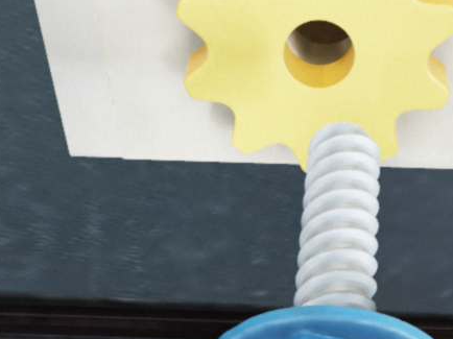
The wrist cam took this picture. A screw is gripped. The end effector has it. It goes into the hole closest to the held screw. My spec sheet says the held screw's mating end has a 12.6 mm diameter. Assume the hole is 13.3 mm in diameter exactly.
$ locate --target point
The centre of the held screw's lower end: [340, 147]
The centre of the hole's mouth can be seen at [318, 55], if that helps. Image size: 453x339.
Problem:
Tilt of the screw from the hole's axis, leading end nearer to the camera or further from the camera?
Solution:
nearer
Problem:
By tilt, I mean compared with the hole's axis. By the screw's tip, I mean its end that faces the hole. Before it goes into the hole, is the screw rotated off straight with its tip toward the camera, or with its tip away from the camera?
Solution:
It's rotated with its tip toward the camera.
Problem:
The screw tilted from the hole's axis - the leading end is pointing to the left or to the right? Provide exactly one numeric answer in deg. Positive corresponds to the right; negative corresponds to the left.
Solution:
2
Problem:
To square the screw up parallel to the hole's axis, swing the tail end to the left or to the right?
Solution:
right
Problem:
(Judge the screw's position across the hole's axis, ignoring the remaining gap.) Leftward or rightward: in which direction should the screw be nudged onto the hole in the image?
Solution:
Leftward
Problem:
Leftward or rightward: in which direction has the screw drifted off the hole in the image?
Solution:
Rightward
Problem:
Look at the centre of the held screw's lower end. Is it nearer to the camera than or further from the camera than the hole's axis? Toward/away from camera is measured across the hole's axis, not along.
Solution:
further
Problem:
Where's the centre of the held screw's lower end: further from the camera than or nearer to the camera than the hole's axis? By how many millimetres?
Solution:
1.1 mm further
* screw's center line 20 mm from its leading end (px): [335, 236]
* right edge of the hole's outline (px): [354, 56]
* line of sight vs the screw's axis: 42°
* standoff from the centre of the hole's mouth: 28.9 mm
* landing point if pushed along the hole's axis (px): [340, 61]
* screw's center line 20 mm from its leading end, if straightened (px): [340, 222]
